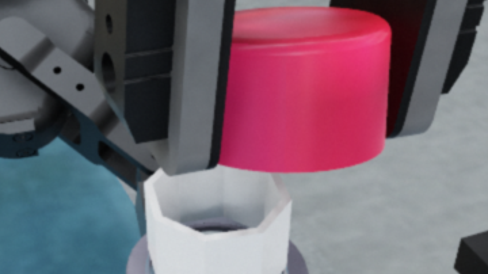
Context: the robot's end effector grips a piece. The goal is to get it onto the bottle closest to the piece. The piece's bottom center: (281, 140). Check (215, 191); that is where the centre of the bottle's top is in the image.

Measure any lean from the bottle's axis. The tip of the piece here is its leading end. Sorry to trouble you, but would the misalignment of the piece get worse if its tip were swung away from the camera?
No
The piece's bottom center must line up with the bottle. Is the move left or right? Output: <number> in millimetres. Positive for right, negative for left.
-10
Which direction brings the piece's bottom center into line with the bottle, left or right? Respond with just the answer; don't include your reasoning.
Left
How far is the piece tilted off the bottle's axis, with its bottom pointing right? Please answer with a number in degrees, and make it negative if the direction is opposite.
2
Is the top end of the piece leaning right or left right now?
Left
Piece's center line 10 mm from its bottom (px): (282, 79)
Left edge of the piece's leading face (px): (186, 139)
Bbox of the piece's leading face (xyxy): [185, 113, 384, 172]
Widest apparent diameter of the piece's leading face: 199 px
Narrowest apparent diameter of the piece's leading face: 59 px
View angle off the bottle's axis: 49 degrees
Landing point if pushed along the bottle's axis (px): (278, 193)
